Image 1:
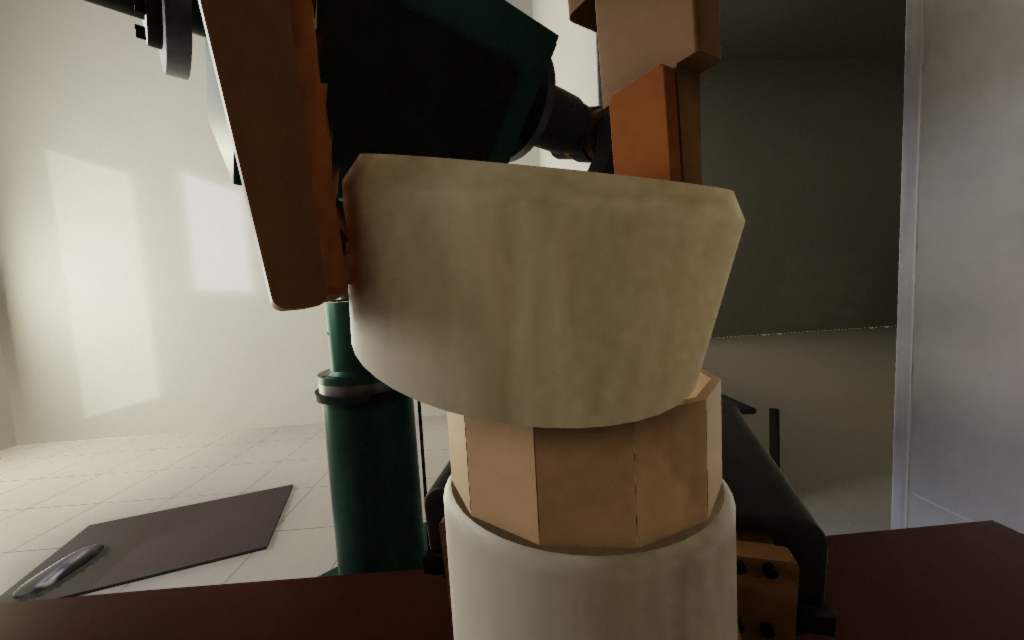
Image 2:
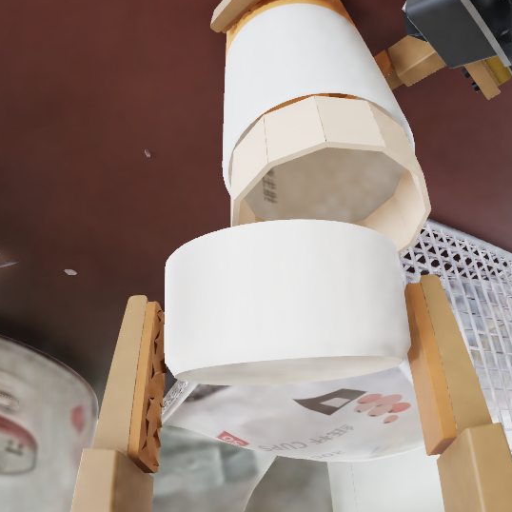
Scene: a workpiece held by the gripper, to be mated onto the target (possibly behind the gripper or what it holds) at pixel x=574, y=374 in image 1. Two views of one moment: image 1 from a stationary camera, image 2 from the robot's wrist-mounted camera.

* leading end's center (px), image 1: (525, 329)
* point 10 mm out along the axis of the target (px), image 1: (572, 320)
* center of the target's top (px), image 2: (332, 223)
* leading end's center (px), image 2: (282, 269)
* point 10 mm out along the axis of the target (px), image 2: (339, 256)
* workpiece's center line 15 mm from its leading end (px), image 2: (286, 335)
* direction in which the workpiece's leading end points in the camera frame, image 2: [-0.06, -0.93, 0.36]
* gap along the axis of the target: 9.9 mm
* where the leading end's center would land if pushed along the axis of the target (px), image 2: (278, 236)
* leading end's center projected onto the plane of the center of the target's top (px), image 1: (528, 390)

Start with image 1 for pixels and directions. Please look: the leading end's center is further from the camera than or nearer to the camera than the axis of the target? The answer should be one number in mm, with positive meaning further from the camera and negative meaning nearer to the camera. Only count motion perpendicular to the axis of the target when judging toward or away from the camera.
-10.1

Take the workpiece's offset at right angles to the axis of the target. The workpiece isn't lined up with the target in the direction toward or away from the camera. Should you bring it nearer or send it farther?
Farther

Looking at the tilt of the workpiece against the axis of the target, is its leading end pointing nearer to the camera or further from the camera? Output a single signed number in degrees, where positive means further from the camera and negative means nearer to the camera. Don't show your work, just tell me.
+15

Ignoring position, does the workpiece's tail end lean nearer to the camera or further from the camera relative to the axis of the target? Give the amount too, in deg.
nearer, 15°

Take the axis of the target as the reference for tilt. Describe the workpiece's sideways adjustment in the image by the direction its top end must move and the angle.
Left, 10°

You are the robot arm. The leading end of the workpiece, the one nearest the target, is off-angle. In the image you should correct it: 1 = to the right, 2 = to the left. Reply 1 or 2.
1
